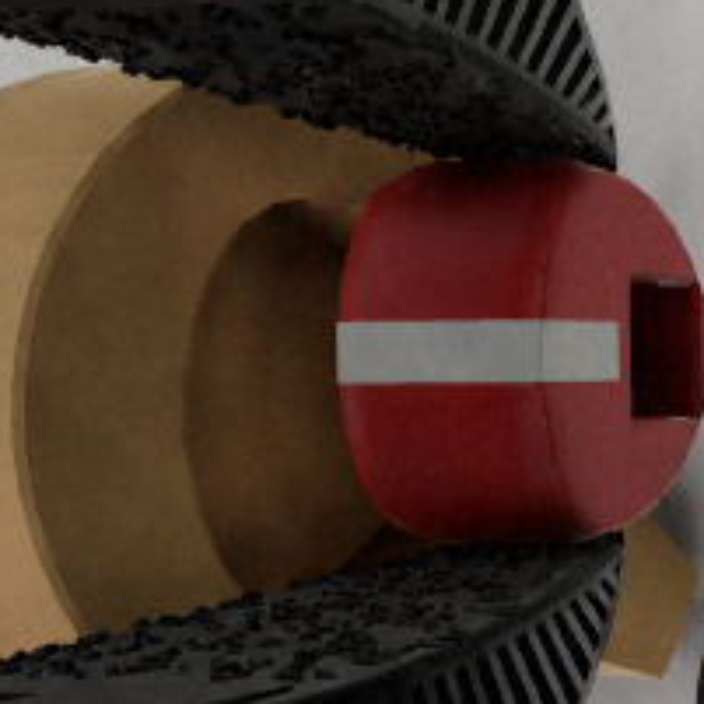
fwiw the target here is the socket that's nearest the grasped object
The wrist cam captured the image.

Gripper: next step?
Swing the grasped object's tail end 13.6° towards the camera, pivoting on its leading end. Shift the grasped object 4.9 mm down in the image and 3.1 mm away from the camera. Then push it straight in.
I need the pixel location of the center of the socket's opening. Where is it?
(354, 406)
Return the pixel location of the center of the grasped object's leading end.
(436, 352)
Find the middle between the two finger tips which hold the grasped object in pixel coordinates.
(560, 352)
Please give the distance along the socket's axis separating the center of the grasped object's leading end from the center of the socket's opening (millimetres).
13.0 mm
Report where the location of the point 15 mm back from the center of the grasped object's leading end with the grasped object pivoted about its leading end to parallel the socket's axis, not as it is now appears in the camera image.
(570, 352)
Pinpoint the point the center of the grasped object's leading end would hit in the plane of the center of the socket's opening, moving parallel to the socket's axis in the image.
(326, 352)
